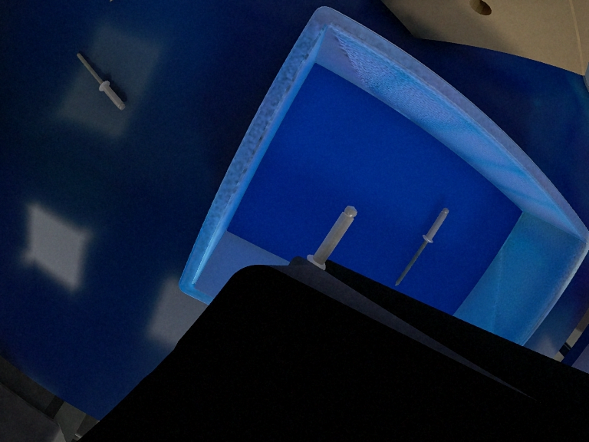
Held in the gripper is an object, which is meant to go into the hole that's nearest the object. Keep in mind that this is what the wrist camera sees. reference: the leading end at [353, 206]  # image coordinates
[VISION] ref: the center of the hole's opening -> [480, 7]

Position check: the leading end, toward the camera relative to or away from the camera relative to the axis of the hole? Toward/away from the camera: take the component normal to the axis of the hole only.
toward

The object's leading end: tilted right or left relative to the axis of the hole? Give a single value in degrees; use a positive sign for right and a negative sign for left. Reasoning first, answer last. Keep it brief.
Leading end at [353, 206]
10 mm back along its center line: [332, 239]
If it were straight, that would be at [332, 239]
The difference has a component of 0.7 px left
At about 3.93 px/mm, that's 0.7 / 3.93 = 0.2 mm
Its back end leans asin(0.2 / 10) = 1° that way, so its leading end points right
So: 1
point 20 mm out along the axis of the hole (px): [457, 52]
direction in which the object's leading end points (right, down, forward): [0.50, -0.82, -0.28]
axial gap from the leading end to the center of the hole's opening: 74.4 mm
